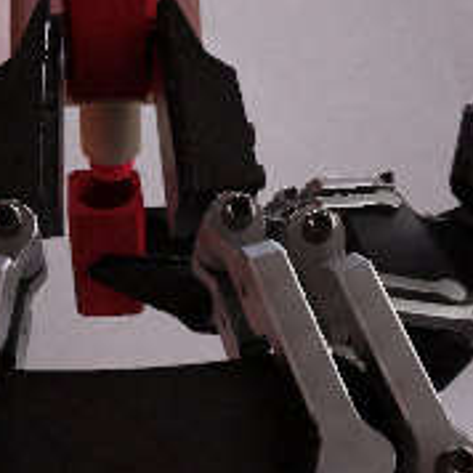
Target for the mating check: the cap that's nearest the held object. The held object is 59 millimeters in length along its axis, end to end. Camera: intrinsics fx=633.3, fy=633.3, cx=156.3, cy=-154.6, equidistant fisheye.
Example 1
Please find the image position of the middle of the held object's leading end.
(111, 175)
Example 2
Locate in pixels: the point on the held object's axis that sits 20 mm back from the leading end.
(110, 114)
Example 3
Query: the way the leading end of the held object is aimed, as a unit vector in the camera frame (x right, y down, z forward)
[-0.01, 0.99, 0.14]
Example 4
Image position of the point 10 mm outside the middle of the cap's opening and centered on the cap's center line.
(103, 163)
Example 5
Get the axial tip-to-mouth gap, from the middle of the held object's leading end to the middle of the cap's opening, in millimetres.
8.9
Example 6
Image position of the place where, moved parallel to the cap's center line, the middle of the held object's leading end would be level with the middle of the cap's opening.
(112, 200)
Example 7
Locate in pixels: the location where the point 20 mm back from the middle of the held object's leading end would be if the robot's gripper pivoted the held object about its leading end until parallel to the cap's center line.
(109, 114)
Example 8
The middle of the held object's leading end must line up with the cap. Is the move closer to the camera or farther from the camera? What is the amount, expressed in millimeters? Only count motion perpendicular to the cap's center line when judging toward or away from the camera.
4.3 mm farther
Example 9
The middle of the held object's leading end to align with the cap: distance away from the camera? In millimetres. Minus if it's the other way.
4.3
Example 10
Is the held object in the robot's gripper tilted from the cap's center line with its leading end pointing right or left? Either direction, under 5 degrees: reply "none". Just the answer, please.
none
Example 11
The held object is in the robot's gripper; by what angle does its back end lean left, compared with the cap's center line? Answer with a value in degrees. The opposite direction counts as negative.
0
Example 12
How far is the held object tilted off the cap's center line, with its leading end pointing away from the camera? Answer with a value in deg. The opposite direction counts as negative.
0
